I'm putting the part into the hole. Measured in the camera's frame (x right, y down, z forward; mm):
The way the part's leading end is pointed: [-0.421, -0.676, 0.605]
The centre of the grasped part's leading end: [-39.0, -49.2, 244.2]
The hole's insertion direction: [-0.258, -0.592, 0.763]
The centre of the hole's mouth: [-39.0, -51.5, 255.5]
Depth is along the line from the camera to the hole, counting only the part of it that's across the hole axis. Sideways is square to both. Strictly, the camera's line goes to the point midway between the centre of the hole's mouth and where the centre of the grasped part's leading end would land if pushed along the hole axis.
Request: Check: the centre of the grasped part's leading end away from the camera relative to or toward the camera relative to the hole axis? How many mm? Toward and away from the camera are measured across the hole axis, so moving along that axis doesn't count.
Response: Toward, 5.5 mm
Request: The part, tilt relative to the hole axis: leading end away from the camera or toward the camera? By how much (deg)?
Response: Toward, 11°
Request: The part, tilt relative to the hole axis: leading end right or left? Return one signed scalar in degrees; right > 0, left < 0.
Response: -8
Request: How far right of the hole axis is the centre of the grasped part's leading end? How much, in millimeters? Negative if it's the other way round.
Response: -1.6
